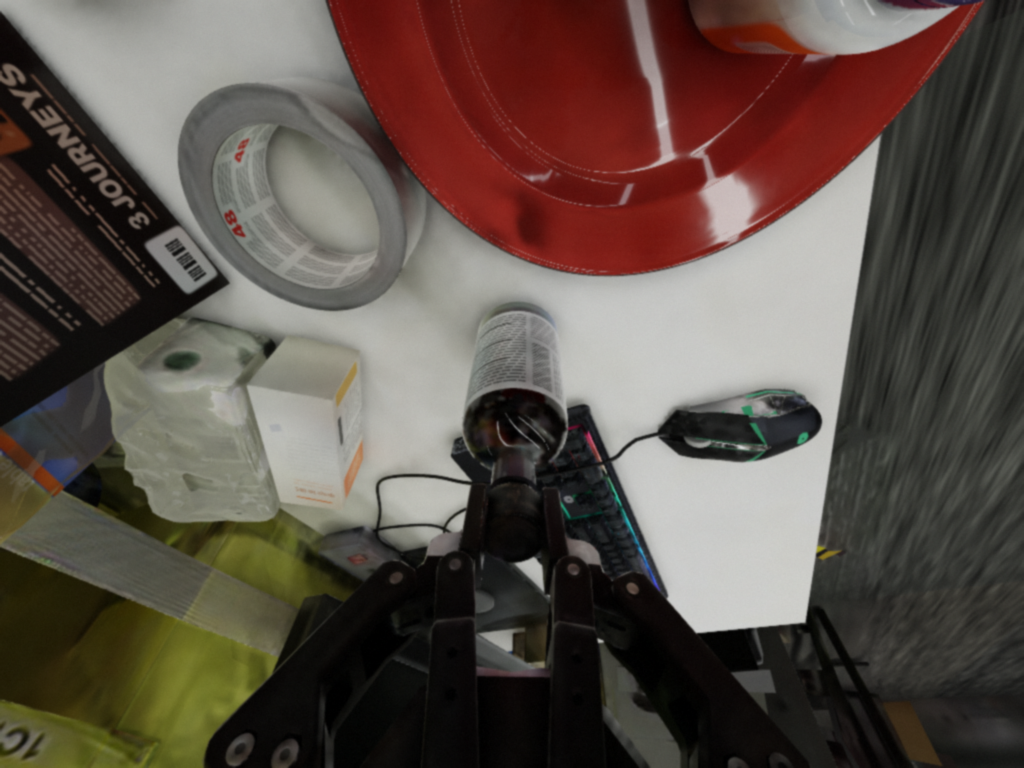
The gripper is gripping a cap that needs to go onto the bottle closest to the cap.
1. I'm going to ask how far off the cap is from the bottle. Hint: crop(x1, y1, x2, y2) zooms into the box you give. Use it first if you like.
crop(430, 440, 590, 600)
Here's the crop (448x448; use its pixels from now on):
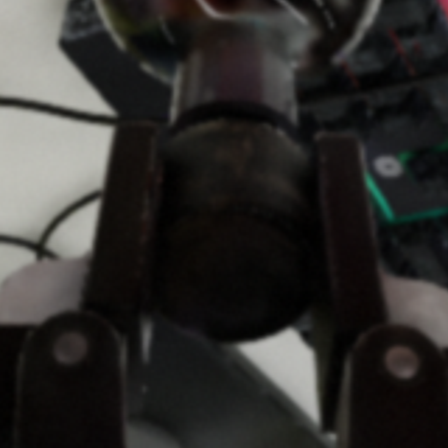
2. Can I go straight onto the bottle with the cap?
No. Swing the cap's tail end 21° farther from the camera, pivoting on its leading end. Shift the cap 3.5 mm farther from the camera. Then slide it straight on.
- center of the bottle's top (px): [233, 137]
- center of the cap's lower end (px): [231, 187]
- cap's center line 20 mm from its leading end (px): [230, 277]
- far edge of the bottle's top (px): [232, 172]
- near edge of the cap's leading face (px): [233, 116]
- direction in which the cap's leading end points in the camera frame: [0.01, -0.35, 0.94]
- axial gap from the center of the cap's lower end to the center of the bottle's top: 11.6 mm
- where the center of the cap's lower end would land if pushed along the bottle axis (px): [233, 125]
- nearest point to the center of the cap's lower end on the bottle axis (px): [231, 198]
